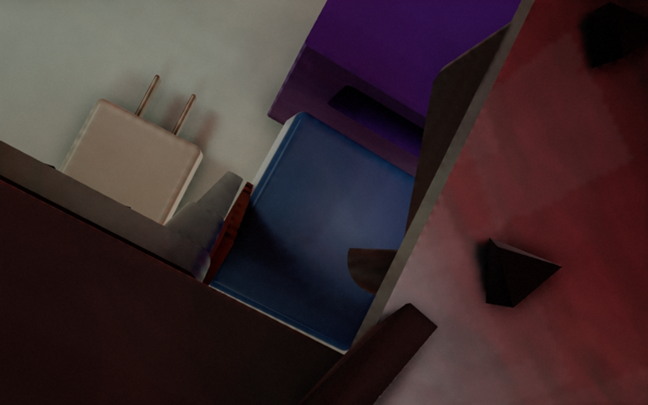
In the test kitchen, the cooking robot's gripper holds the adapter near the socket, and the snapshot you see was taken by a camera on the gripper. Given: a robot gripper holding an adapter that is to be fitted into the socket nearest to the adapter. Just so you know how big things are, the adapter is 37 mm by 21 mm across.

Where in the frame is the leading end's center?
(362, 147)
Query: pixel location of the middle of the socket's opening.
(405, 136)
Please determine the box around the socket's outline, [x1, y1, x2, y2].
[325, 83, 497, 177]
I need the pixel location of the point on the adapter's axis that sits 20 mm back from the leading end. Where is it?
(322, 220)
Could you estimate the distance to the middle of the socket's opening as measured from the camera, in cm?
12.2 cm
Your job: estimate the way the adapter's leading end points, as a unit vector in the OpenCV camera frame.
[0.48, -0.87, 0.03]
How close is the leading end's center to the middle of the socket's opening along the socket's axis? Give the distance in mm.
7 mm
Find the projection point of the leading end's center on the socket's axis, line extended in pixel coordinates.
(392, 161)
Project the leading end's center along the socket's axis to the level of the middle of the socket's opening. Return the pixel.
(375, 122)
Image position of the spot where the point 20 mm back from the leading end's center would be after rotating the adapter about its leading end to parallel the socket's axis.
(324, 221)
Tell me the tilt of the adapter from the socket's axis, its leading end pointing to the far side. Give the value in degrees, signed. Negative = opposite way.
-3.0
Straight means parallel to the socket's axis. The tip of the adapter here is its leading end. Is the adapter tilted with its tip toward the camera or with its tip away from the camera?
It's tilted 3.0° with its tip toward the camera.
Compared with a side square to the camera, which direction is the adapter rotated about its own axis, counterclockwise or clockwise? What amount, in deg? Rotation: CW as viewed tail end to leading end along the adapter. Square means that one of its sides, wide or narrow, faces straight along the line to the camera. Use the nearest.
Clockwise, 13.1°
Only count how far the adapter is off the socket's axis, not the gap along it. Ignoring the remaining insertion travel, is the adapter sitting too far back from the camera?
Yes.
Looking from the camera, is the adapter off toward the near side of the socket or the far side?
Far side
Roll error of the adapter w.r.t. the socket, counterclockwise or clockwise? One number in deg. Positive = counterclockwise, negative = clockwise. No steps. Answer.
-2.1
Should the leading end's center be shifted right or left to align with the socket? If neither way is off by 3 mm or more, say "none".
Right
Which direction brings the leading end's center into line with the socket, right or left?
Right
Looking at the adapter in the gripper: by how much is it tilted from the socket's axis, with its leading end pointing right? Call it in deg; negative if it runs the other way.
1.4
